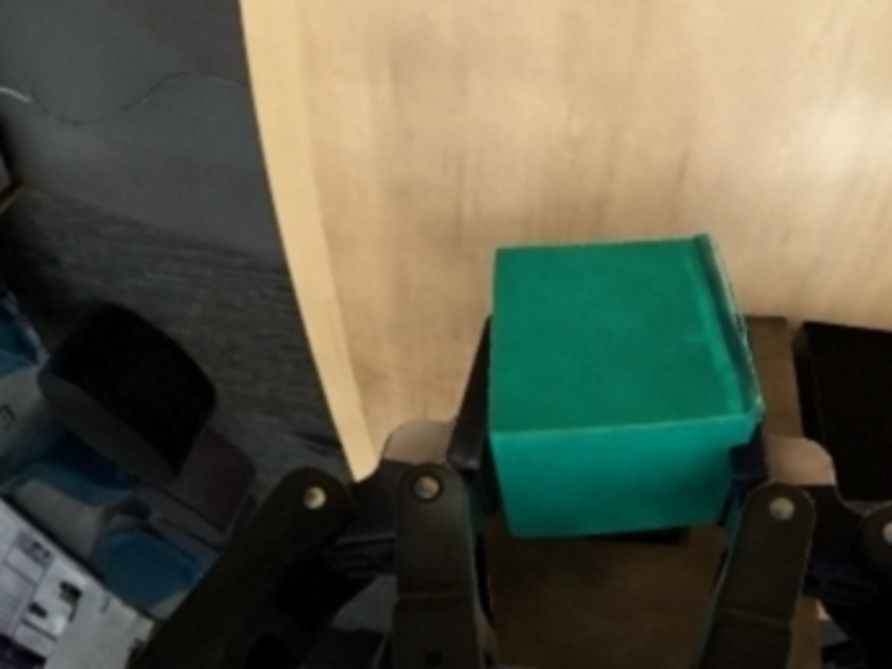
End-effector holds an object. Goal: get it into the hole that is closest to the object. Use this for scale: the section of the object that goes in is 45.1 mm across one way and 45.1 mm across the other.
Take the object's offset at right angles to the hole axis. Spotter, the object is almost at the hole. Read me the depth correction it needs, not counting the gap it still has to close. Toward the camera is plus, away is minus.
-8 mm
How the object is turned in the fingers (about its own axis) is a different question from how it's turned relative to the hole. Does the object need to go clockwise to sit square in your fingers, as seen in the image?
Yes
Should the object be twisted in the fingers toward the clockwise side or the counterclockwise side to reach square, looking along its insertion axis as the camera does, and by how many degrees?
the clockwise side, 9 degrees
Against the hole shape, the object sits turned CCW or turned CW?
CCW
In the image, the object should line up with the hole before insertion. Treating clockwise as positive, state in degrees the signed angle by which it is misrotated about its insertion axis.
-11°
